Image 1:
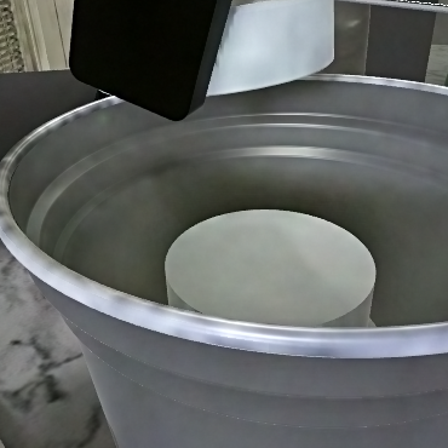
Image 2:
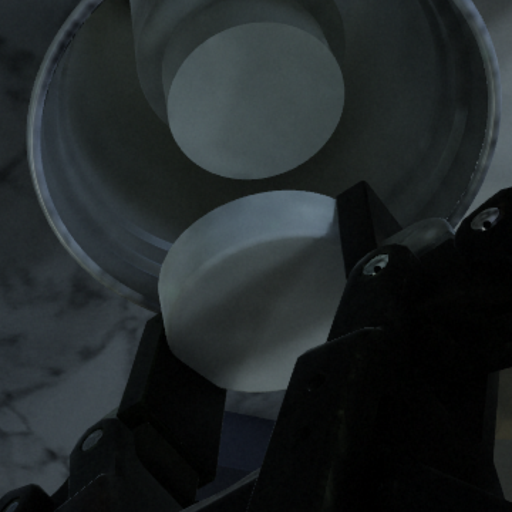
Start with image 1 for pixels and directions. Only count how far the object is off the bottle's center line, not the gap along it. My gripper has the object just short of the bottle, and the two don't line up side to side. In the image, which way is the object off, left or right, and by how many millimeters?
Left, 10.6 mm
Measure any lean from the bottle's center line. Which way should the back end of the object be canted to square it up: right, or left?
It should be canted right.
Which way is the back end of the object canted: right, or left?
It's canted left.
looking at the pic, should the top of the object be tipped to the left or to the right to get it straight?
right
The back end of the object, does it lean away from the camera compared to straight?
Yes
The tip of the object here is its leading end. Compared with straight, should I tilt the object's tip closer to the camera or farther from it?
Farther from the camera.
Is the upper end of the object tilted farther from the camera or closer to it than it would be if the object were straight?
farther
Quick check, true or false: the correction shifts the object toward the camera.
True
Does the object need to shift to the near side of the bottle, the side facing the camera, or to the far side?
near
